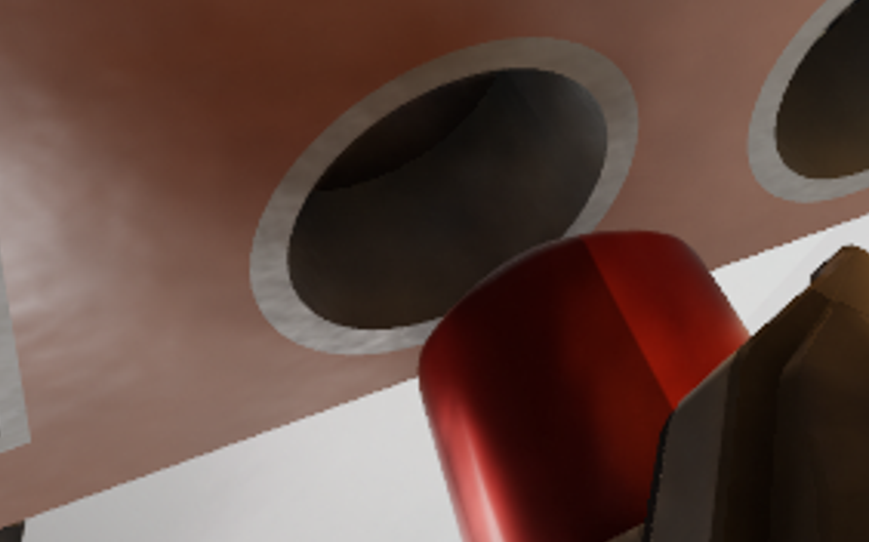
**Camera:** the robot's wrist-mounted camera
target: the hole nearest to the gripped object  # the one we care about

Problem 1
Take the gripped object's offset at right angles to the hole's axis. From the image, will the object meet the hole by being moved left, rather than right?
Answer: Yes

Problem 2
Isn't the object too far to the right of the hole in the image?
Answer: Yes

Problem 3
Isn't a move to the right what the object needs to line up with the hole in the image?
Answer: No

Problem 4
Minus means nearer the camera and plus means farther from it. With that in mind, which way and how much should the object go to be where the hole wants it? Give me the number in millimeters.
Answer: -3.9 mm

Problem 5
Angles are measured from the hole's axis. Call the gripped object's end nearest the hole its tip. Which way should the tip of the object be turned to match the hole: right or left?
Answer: Left

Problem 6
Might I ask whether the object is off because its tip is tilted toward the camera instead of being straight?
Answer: Yes
